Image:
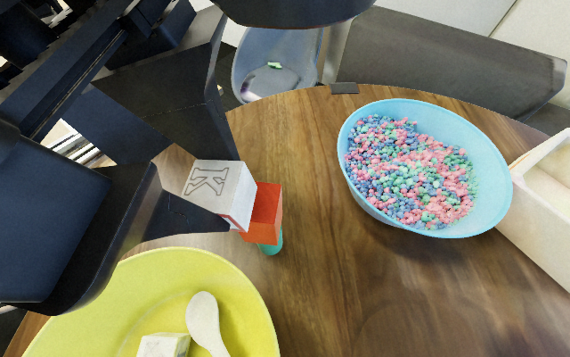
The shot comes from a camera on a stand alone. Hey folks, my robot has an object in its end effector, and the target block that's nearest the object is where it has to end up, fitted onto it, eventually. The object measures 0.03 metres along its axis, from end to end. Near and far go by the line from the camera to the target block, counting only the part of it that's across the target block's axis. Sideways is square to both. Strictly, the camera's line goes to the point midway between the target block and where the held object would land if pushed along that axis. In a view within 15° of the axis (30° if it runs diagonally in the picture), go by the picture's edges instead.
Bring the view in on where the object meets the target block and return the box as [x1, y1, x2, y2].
[120, 90, 320, 290]
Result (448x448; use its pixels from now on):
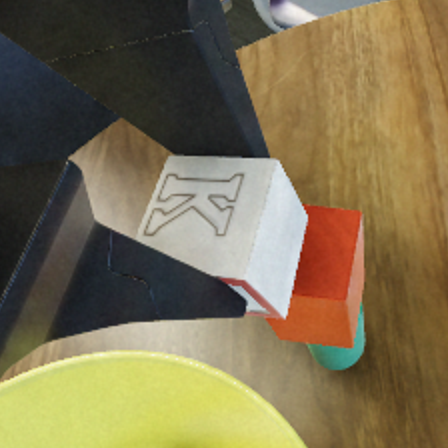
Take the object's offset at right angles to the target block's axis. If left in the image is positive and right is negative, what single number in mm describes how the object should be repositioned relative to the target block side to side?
-16.0 mm
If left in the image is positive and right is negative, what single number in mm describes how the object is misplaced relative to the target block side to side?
+16.0 mm
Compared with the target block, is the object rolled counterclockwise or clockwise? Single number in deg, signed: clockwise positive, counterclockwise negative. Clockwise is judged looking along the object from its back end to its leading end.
-0.5
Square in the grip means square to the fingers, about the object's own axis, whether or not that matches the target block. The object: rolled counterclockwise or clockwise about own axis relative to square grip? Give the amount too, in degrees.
1.2 degrees clockwise
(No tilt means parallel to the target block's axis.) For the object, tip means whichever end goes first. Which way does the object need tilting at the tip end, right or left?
Left
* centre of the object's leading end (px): (249, 261)
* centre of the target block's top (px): (305, 247)
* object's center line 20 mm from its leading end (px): (221, 230)
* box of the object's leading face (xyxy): [185, 210, 308, 319]
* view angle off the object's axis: 30.5 degrees
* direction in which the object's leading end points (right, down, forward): [0.12, 0.49, 0.86]
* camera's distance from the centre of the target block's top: 14.2 cm
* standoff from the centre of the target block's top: 4.4 mm
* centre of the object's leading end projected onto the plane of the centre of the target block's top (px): (252, 267)
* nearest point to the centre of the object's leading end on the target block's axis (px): (303, 240)
